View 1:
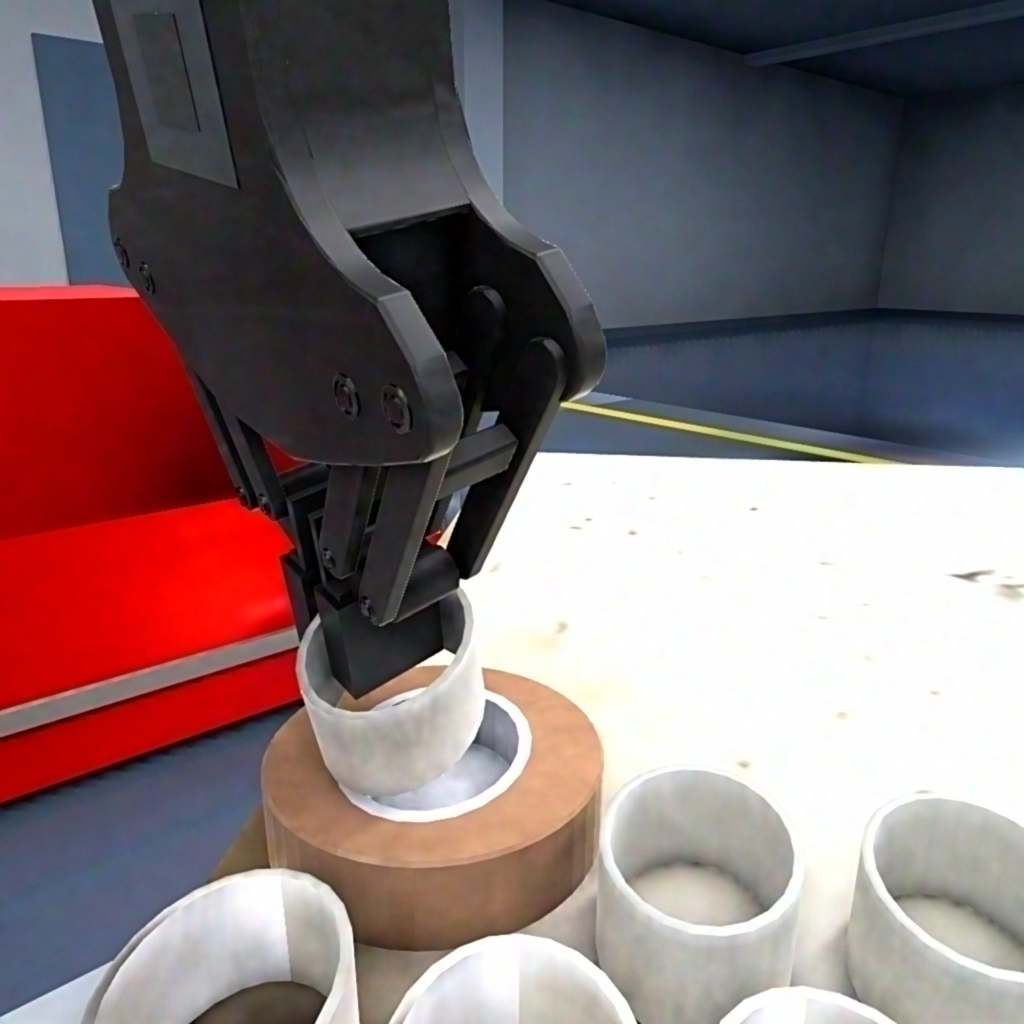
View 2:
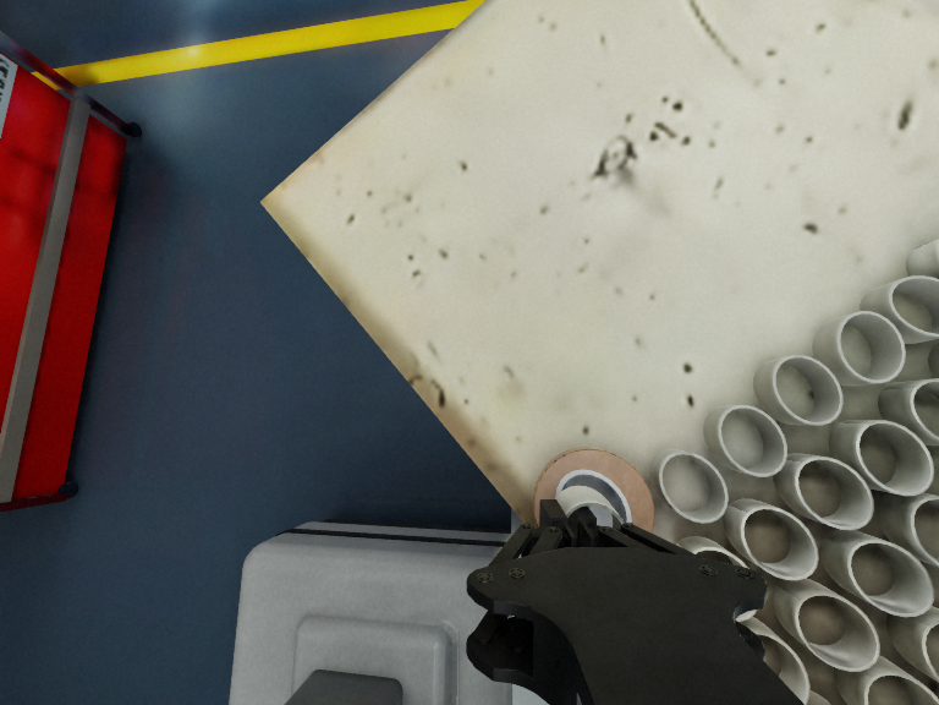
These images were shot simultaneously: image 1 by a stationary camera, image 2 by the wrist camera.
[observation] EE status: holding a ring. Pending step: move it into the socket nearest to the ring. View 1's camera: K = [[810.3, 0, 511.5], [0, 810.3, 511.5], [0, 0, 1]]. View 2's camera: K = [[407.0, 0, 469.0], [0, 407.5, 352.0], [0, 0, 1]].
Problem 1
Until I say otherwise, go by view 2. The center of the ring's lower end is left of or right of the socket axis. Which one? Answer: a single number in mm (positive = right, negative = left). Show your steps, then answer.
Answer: Leading end at (584, 517), socket at (592, 509)
Gap along the axis ≈ 5.1 mm
Pushed straight in, it lands at (582, 515)
Its miss has a component of 10.4 px left
Scale that way ≈ 2.1 px/mm
Offset = 10.4 / 2.1 = 5.0 mm
Final answer: -5.0
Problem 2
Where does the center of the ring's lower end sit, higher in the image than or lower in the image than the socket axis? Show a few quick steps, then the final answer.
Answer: Leading end at (584, 517), socket at (592, 509)
Gap along the axis ≈ 5.1 mm
Pushed straight in, it lands at (582, 515)
Its miss has a component of 6.1 px down in the image
Scale that way ≈ 2.14 px/mm
Offset = 6.1 / 2.14 = 2.9 mm
Final answer: lower
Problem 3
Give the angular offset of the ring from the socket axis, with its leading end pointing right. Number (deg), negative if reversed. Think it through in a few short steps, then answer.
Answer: Leading end at (584, 517)
10 mm back along its center line: (590, 528)
If it were straight, that would be at (587, 522)
The difference has a component of 3.7 px right
At about 2.27 px/mm, that's 3.7 / 2.27 = 1.6 mm
Its rear end leans asin(1.6 / 10) = 9° that way, so its leading end points left
Final answer: -9
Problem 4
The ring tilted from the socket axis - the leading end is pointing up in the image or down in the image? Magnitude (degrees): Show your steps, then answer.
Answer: Leading end at (584, 517)
10 mm back along its center line: (590, 528)
If it were straight, that would be at (587, 522)
The difference has a component of 5.9 px down in the image
At about 2.33 px/mm, that's 5.9 / 2.33 = 2.5 mm
Its rear end leans asin(2.5 / 10) = 14° that way, so its leading end points up in the image
Final answer: up, 14 deg
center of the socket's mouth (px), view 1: (435, 744)
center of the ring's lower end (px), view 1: (404, 712)
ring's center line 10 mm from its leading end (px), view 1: (394, 670)
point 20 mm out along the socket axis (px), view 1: (432, 638)
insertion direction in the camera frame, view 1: [0.00, 0.95, 0.30]
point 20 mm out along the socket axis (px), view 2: (599, 518)
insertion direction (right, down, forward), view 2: [0.15, 0.16, 0.98]
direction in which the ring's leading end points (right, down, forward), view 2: [-0.02, -0.09, 1.00]
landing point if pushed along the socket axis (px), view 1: (405, 737)
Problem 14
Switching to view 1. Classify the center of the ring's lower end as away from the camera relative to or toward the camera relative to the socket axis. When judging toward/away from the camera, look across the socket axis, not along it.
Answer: away
